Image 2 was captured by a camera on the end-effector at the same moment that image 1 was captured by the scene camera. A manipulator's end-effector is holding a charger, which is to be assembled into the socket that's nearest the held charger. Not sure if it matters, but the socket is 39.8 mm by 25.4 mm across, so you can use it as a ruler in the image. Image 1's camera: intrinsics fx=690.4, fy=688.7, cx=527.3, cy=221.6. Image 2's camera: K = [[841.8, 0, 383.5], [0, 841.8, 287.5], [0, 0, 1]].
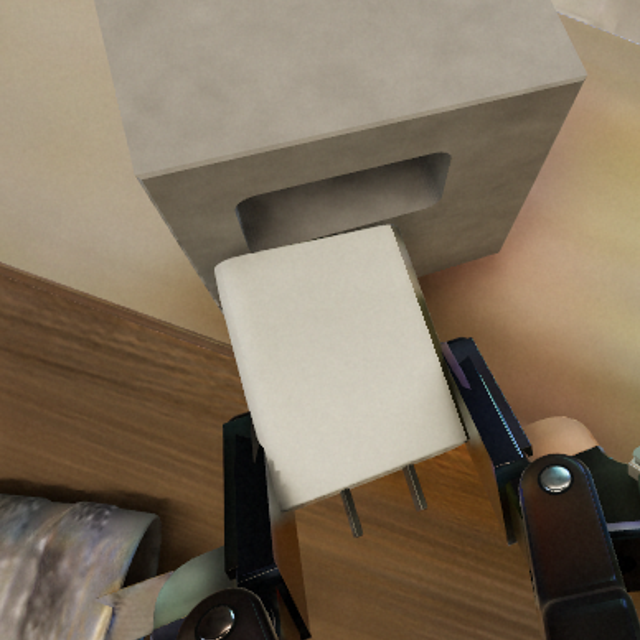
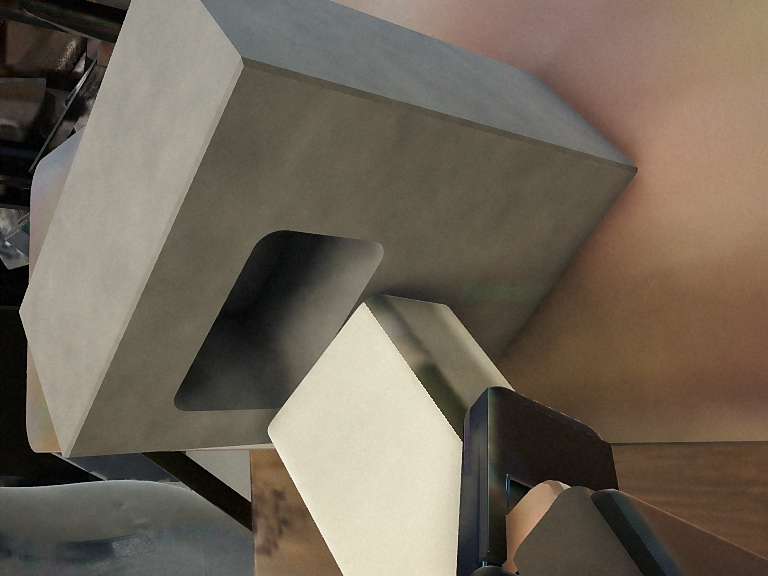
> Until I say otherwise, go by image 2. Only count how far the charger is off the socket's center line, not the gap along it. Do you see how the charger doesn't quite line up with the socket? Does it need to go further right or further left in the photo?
It needs to go further left.

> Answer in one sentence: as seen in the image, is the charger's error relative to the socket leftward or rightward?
Its error is rightward.

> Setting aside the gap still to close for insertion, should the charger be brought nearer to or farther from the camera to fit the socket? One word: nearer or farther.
nearer

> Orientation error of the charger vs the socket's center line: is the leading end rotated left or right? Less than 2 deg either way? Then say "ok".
ok

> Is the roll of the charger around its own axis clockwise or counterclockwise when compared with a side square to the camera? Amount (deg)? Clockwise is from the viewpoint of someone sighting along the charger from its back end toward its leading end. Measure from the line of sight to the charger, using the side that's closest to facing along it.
35.1 deg counterclockwise

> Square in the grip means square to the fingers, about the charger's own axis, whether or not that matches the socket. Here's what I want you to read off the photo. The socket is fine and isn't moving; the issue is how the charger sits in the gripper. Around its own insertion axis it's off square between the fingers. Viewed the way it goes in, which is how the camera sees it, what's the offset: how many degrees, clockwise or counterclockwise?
9.0 degrees clockwise

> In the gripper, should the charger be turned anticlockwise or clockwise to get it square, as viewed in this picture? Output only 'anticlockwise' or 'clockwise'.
anticlockwise

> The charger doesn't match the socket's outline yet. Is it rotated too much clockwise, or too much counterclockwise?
It's rotated too much clockwise.

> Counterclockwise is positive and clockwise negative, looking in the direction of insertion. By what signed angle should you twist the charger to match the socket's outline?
+5.6°

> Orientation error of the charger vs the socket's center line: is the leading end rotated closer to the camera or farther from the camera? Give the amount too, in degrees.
1.3 deg closer

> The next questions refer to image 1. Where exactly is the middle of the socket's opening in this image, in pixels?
(349, 203)

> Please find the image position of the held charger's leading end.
(309, 258)

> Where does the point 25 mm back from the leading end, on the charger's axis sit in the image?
(342, 367)

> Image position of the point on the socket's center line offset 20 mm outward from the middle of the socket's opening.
(381, 297)

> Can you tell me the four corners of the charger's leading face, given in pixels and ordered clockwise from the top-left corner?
(211, 261), (400, 217), (385, 256), (220, 298)

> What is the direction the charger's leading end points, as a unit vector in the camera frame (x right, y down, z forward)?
[-0.36, -0.89, 0.28]

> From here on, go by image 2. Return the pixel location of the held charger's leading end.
(356, 369)

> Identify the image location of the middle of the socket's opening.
(278, 328)

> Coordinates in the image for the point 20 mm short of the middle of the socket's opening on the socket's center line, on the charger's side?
(329, 419)

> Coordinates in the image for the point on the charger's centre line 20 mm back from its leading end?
(409, 451)

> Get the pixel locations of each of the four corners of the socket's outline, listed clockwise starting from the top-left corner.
(261, 226), (392, 243), (291, 408), (166, 412)

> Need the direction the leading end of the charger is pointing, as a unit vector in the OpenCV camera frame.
[-0.48, -0.66, 0.57]

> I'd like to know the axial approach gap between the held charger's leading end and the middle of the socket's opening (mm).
0

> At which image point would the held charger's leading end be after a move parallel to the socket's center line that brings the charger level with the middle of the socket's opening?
(355, 367)

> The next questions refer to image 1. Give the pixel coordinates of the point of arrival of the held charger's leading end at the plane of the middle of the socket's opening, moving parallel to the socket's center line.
(308, 257)
